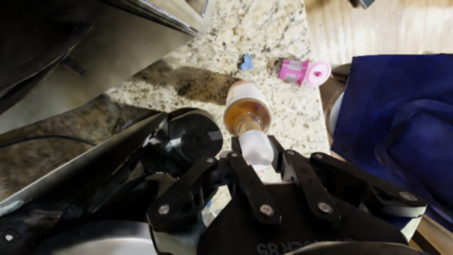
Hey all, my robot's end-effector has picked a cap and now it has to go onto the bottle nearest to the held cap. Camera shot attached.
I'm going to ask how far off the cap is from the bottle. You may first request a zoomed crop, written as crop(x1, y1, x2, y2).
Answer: crop(190, 100, 290, 200)
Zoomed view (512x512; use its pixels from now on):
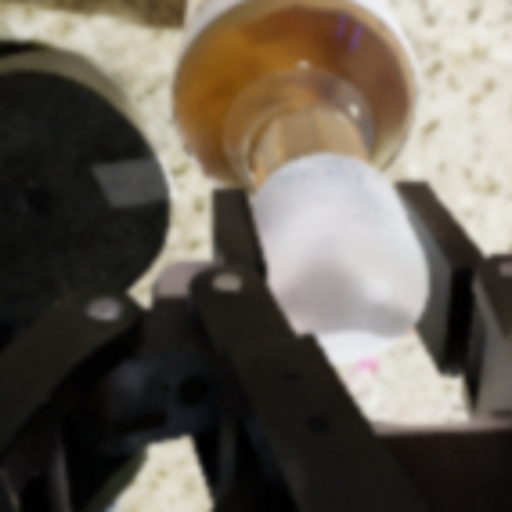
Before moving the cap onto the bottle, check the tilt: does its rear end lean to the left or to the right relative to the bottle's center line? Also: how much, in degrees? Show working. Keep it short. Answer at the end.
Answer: Leading end at (323, 226)
20 mm back along its center line: (337, 279)
If it were straight, that would be at (334, 284)
The difference has a component of 3.2 px to the right
At about 5.77 px/mm, that's 3.2 / 5.77 = 0.6 mm
Its rear end leans asin(0.6 / 20) = 2° that way, so its leading end points to the left
So: Right, 2 degrees
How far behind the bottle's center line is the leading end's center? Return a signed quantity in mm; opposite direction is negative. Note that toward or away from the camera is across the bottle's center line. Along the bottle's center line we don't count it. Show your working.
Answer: Leading end at (323, 226), bottle at (319, 206)
Gap along the axis ≈ 7.4 mm
Pushed straight on, it lands at (320, 207)
Its miss has a component of 1.5 px away from the viewer
Scale that way ≈ 4.29 px/mm
Offset = 1.5 / 4.29 = 0.3 mm
So: 0.3
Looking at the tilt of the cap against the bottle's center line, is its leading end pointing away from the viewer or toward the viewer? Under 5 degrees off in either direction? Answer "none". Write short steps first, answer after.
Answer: Leading end at (323, 226)
20 mm back along its center line: (337, 279)
If it were straight, that would be at (334, 284)
The difference has a component of 4.5 px toward the viewer
At about 4.82 px/mm, that's 4.5 / 4.82 = 0.9 mm
Its rear end leans asin(0.9 / 20) = 3° that way, so its leading end points away from the viewer
So: none
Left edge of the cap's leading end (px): (247, 240)
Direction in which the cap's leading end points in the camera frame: [0.04, -0.37, 0.93]
